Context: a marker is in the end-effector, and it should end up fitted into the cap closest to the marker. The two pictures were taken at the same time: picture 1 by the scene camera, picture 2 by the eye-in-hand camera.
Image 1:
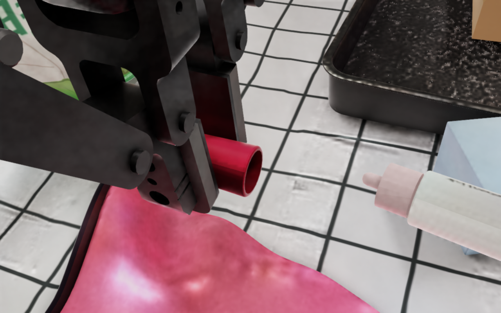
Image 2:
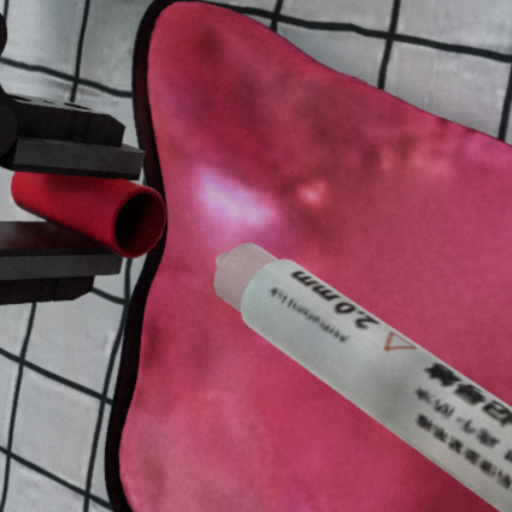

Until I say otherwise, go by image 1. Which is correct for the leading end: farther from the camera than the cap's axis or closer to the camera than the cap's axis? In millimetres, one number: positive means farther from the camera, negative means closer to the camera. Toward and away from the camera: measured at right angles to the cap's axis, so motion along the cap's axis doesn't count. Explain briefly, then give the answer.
Image 1: leading end at (362, 176), cap at (253, 172)
Image 2: leading end at (219, 257), cap at (139, 223)
Let g be the gap along the axis, d the offset away from image 1's camera, and s the offset downward in image 1
s ≈ -6.9 mm
In image 1 it looks 29.3 mm out along the axis: 0.96 g + 0.29 d + 0.01 s = 29.3
In image 2 it looks 0.5 mm across the axis (down is positive): -0.78 d + 0.63 s = 0.5
Solving: g = 32.5 mm, d = -6.2 mm
=> -6.2
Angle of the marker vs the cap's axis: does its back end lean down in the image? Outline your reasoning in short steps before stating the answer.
Leading end at (362, 176)
30 mm back along its center line: (477, 218)
If it were straight, that would be at (479, 206)
The difference has a component of 12.3 px down in the image
At about 3.98 px/mm, that's 12.3 / 3.98 = 3.1 mm
Its back end leans asin(3.1 / 30) = 6° that way, so its leading end points up in the image
=> yes
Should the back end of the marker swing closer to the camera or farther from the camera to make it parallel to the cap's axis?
farther
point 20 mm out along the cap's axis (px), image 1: (315, 189)
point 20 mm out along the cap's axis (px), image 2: (204, 249)
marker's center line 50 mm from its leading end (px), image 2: (399, 383)
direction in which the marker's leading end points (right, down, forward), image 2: [-0.72, -0.44, 0.53]
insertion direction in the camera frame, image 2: [-0.81, -0.28, 0.52]
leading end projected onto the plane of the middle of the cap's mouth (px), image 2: (109, 214)
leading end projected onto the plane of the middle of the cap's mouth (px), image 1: (253, 148)
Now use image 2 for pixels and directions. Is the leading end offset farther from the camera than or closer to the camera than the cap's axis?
closer
